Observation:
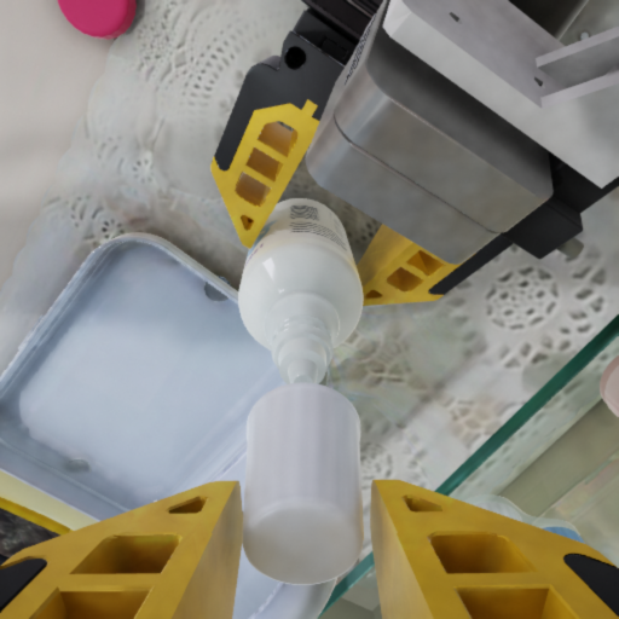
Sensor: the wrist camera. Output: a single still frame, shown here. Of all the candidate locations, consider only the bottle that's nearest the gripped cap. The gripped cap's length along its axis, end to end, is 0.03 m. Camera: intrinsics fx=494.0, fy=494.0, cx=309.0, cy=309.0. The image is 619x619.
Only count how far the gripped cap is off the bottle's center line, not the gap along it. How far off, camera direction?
3 mm too close to the camera.
